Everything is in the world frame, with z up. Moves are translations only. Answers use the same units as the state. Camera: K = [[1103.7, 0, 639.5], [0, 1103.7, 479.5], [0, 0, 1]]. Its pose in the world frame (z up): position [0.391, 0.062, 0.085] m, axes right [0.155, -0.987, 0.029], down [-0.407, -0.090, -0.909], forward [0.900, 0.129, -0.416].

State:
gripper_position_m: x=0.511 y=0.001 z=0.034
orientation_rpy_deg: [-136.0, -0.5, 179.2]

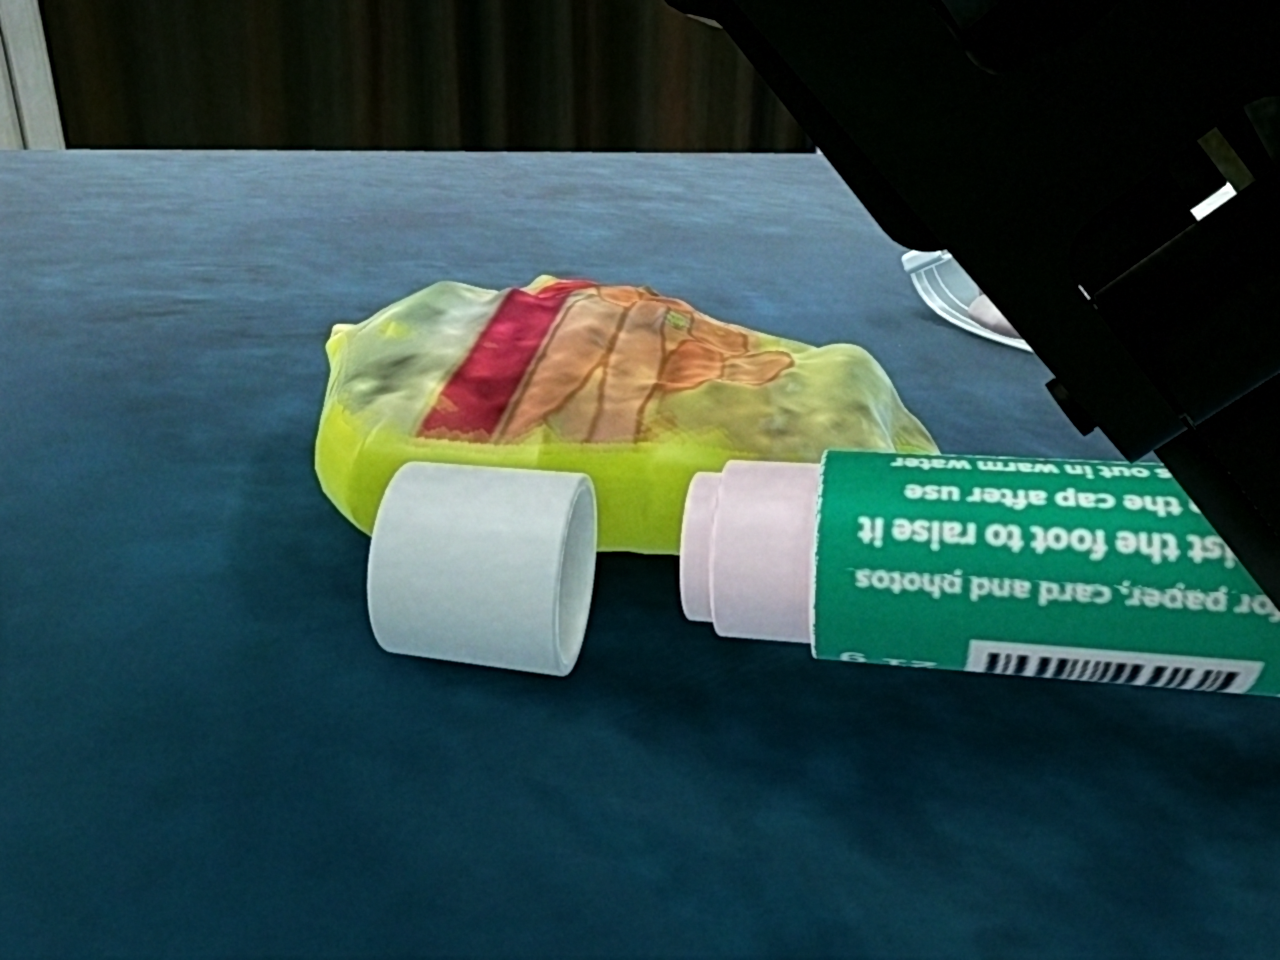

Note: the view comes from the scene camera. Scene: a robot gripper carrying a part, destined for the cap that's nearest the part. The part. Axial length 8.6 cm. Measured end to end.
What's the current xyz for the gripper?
x=0.511 y=0.001 z=0.034

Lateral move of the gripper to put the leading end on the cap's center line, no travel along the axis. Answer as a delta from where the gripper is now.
x=-0.002 y=0.000 z=-0.005

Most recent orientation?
[-136.0, -0.5, 179.2]
